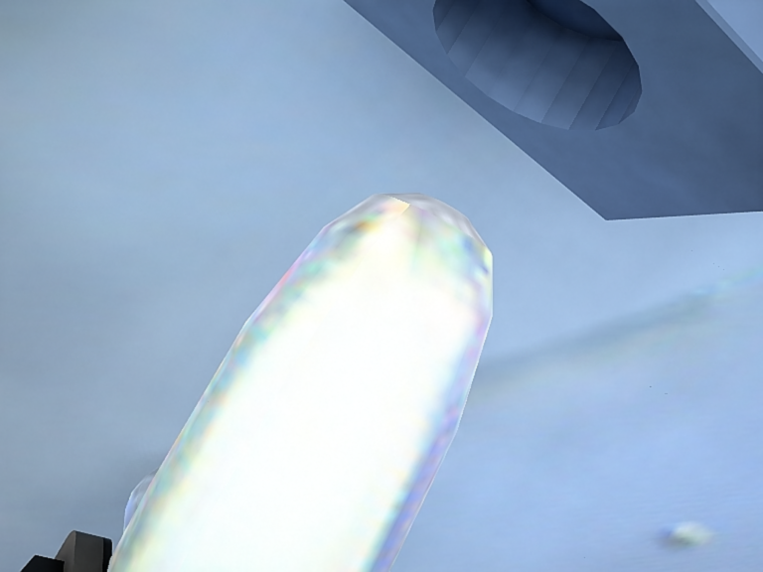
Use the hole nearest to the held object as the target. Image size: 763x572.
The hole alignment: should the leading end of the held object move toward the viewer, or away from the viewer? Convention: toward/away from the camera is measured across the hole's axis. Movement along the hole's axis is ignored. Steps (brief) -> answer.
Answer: Leading end at x=441, y=207, hole at x=531, y=59
Gap along the axis ≈ 27.1 mm
Pushed straight in, it lands at x=511, y=90
Its miss has a component of 36.5 px away from the viewer
Scale that way ≈ 2.92 px/mm
Offset = 36.5 / 2.92 = 12.5 mm
Answer: Toward

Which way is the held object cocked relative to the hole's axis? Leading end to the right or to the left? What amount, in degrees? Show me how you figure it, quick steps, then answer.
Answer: Leading end at x=441, y=207
50 mm back along its center line: x=316, y=446
If it were straight, that would be at x=300, y=445
The difference has a component of 14.9 px to the right
At about 5.57 px/mm, that's 14.9 / 5.57 = 2.7 mm
Its rear end leans asin(2.7 / 50) = 3° that way, so its leading end points to the left
Answer: 3 degrees left

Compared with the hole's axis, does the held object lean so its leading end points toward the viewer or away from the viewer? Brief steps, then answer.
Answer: If it were straight, the held object would be seen about 73° from end-on
It's seen about 80° from end-on
Its rear end leans 80 - 73 = 7° away from the viewer, so its leading end points toward the viewer
Answer: Toward

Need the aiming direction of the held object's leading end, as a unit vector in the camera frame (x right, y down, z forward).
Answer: [0.46, -0.89, 0.02]

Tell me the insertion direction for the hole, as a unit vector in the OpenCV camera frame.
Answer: [0.51, -0.85, 0.14]

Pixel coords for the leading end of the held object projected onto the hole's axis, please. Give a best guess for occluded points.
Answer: x=454, y=189

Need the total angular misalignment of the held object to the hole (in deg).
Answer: 8
